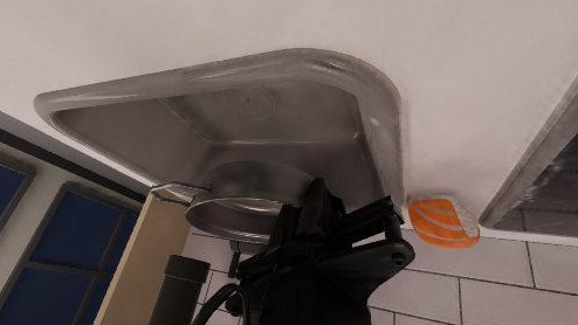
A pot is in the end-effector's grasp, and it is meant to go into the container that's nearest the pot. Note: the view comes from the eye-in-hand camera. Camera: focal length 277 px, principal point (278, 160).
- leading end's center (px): (262, 186)
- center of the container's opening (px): (225, 168)
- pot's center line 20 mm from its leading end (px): (259, 212)
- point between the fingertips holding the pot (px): (313, 192)
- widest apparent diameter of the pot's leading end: 113 px
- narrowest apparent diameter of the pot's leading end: 47 px
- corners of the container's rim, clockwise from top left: (28, 113), (367, 71), (391, 215), (183, 197)
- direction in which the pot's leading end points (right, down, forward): [0.07, -0.86, 0.50]
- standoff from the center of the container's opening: 7 mm
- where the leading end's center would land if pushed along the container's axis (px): (264, 178)

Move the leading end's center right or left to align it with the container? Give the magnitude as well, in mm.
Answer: 30 mm left

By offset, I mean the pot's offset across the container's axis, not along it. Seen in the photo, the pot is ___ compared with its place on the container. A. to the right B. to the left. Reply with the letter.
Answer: A

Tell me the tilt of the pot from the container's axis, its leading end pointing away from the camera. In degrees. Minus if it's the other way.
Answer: 7

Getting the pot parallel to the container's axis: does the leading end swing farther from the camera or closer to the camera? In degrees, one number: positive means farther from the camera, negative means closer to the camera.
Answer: -7

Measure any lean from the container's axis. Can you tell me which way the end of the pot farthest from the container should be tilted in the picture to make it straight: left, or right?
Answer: Left
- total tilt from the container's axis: 9 degrees
